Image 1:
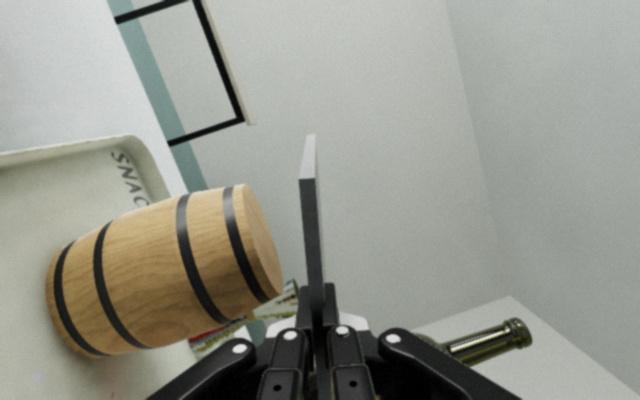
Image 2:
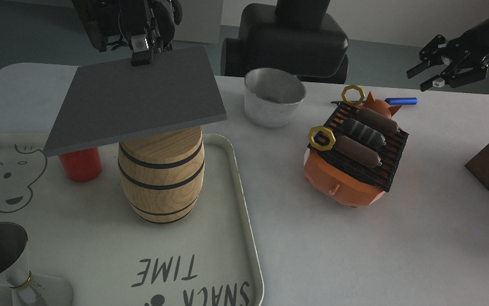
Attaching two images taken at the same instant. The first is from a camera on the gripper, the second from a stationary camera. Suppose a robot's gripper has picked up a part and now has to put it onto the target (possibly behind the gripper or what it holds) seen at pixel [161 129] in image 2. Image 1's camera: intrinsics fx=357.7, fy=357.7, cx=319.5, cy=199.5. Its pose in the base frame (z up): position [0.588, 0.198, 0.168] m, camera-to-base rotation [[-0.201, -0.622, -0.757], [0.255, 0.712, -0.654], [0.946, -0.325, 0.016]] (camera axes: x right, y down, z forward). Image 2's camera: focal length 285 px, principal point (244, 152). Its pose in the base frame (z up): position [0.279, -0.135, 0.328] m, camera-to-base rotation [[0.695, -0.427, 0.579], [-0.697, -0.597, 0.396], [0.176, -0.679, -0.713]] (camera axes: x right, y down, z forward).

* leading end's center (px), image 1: (313, 259)
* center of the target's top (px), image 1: (264, 238)
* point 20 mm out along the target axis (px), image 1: (292, 228)
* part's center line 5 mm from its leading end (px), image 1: (321, 259)
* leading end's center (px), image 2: (142, 92)
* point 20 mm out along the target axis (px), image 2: (161, 113)
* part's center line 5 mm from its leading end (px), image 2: (141, 87)
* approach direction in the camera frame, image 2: [-0.18, 0.68, 0.71]
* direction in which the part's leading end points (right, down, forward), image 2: [0.08, 0.72, 0.69]
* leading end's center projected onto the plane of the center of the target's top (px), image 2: (144, 114)
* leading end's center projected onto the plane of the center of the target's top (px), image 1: (271, 274)
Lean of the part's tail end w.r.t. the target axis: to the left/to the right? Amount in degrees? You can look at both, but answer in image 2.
14 degrees left
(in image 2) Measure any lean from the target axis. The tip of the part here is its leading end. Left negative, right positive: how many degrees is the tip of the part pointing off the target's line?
14°
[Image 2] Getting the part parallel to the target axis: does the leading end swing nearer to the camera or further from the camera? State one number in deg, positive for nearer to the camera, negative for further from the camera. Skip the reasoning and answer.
-6
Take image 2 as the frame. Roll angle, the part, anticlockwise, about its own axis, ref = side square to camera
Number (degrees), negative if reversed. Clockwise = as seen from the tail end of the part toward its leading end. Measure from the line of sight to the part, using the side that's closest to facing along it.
-11
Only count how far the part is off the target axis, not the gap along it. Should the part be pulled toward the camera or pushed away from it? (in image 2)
pulled
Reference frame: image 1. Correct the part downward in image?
No
